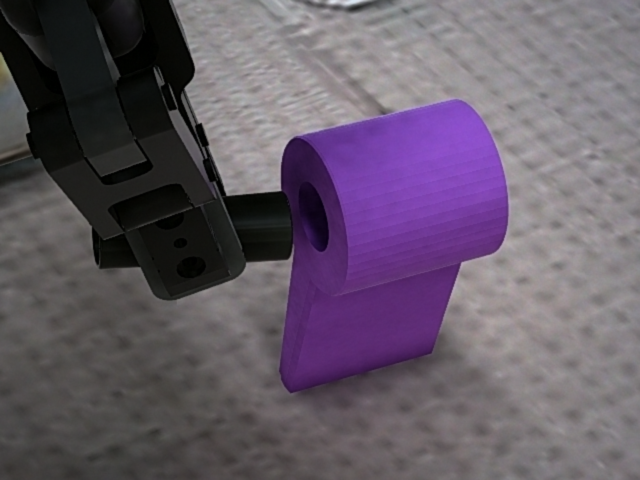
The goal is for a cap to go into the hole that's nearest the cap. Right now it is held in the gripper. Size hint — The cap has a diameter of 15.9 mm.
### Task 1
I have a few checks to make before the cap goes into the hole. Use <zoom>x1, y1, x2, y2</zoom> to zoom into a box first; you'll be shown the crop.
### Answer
<zoom>80, 40, 410, 370</zoom>
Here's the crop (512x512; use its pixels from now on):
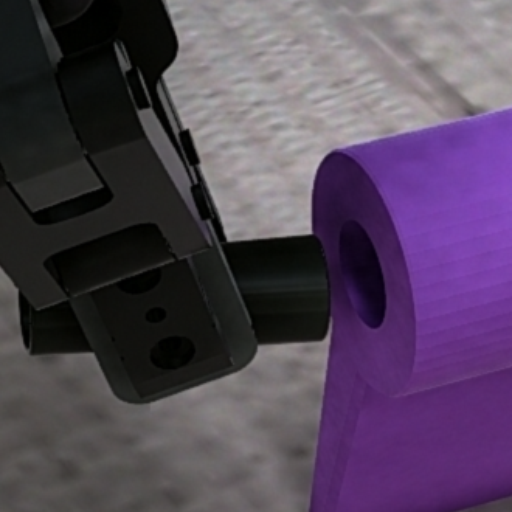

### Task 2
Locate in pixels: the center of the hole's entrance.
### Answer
[362, 274]

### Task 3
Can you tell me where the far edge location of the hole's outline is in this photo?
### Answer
[343, 278]

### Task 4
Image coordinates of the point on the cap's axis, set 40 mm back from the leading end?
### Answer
[50, 308]

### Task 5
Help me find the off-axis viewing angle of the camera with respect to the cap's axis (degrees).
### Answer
78°

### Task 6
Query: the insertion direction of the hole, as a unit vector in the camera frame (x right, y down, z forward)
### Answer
[0.91, -0.23, 0.35]

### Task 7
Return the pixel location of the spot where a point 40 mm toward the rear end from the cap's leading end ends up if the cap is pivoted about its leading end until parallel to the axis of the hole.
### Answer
[64, 352]

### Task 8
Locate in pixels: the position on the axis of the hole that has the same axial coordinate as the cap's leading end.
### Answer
[327, 282]

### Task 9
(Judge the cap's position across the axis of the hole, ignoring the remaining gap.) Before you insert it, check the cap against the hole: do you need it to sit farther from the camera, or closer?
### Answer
Closer

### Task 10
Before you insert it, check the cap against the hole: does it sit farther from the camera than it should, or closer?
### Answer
Farther

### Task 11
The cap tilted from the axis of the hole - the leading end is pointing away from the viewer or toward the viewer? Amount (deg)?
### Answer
toward, 7°

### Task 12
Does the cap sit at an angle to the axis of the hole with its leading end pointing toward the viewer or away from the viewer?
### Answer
toward

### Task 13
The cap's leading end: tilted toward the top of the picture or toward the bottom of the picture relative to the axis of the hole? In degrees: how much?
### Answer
down, 10°
